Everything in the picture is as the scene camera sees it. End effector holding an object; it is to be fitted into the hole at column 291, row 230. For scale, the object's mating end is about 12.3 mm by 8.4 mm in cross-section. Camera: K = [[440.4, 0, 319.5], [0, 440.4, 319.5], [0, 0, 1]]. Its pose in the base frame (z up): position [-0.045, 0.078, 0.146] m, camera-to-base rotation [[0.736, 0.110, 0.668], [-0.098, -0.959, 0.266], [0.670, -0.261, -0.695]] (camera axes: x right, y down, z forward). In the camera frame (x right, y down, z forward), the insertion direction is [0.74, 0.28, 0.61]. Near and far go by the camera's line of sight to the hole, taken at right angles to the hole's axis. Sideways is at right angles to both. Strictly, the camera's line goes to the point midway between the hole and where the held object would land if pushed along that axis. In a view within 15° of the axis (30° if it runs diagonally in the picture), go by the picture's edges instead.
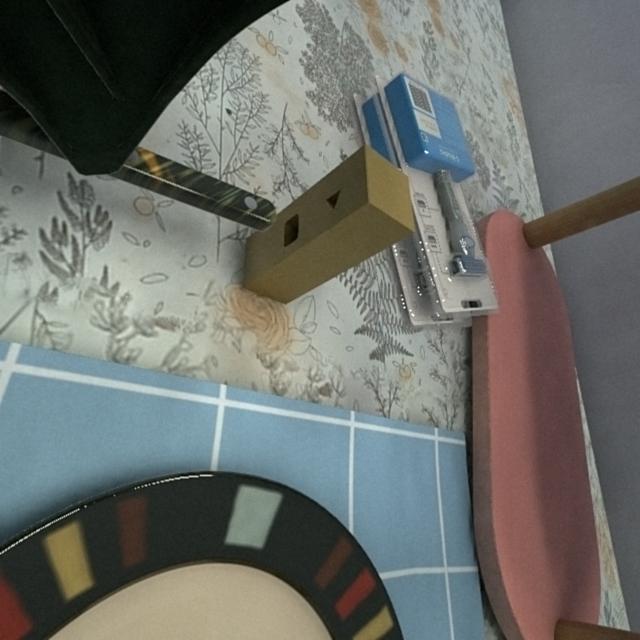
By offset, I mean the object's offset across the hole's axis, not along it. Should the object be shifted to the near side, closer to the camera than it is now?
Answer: No
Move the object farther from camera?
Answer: Yes
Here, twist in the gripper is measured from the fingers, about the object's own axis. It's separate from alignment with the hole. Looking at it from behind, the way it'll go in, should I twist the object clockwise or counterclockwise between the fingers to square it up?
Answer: counterclockwise
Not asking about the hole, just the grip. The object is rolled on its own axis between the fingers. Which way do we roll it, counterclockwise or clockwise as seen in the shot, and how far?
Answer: Counterclockwise, 6°
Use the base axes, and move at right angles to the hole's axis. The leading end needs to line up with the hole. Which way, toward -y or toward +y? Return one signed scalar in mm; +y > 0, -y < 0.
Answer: 6.6
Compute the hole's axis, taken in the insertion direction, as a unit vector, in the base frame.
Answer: [0.98, -0.18, 0.00]
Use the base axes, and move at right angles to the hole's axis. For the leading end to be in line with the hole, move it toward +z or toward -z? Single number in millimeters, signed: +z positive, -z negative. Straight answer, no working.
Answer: -9.2
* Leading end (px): (272, 218)
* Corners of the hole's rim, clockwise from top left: (284, 222), (299, 211), (298, 238), (283, 248)
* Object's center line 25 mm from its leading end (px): (218, 197)
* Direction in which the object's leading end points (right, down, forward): [0.78, 0.19, 0.60]
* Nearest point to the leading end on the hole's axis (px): (261, 214)
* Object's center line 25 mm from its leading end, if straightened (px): (220, 191)
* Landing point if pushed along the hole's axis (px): (303, 234)
